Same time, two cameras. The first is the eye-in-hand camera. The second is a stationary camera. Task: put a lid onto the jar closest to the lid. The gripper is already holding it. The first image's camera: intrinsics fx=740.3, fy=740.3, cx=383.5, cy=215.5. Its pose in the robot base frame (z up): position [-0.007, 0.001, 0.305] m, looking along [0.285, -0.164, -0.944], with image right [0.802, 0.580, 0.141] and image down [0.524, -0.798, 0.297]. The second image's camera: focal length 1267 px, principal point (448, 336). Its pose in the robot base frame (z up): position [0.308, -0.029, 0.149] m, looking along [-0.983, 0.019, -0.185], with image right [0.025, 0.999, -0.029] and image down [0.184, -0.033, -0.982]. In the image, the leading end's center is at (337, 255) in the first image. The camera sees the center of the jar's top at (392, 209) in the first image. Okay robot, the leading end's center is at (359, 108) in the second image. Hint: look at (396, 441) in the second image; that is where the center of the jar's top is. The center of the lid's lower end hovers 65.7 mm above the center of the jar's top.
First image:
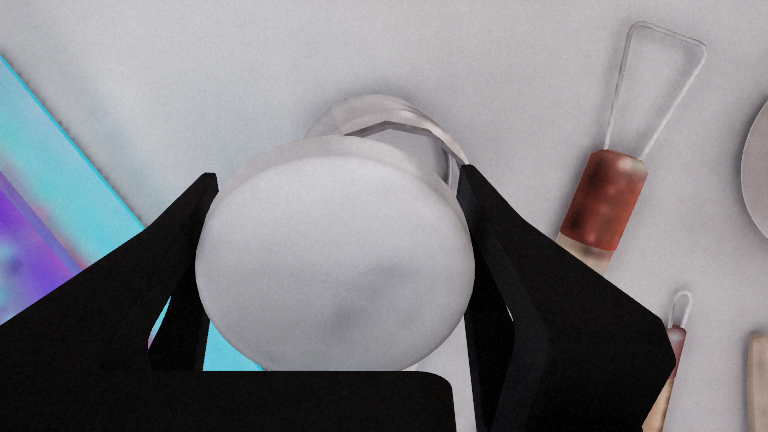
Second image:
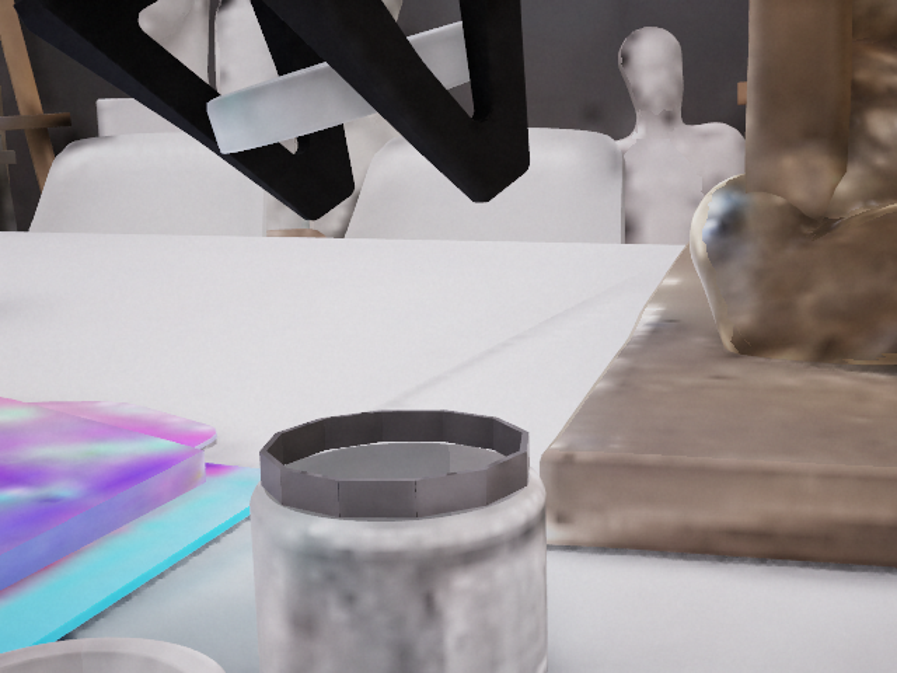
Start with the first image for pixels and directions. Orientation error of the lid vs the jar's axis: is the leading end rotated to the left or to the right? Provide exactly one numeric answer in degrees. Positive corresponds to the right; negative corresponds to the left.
+10.5
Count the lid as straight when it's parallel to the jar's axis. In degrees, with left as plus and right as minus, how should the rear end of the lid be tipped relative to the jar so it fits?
-10.5°
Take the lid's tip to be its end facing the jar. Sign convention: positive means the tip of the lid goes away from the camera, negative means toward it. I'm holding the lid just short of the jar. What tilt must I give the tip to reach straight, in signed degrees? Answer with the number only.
11.5
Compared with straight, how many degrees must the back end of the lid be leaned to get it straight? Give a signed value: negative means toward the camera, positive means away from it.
-11.5°
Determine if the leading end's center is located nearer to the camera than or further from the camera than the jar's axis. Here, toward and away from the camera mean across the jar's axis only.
Nearer
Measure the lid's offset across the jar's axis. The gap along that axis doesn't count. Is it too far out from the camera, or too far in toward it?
Too far in toward the camera, 16.8 mm.
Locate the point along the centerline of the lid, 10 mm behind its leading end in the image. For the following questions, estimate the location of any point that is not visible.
(336, 282)
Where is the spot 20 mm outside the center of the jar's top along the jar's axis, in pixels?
(402, 228)
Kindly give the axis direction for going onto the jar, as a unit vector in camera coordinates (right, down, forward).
[-0.14, -0.30, 0.94]
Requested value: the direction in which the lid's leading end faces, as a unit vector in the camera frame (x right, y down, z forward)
[-0.03, -0.53, 0.85]
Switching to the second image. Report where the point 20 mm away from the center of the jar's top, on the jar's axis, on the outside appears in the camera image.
(392, 343)
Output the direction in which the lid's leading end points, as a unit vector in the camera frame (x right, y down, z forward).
[0.29, 0.93, 0.24]
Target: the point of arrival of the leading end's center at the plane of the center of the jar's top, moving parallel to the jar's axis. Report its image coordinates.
(372, 413)
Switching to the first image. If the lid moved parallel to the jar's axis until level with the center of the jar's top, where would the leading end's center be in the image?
(320, 182)
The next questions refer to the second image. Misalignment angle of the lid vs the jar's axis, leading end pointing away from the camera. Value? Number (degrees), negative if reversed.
+3.0
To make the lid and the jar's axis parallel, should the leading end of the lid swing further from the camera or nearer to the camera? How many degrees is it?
Nearer, 3.0°
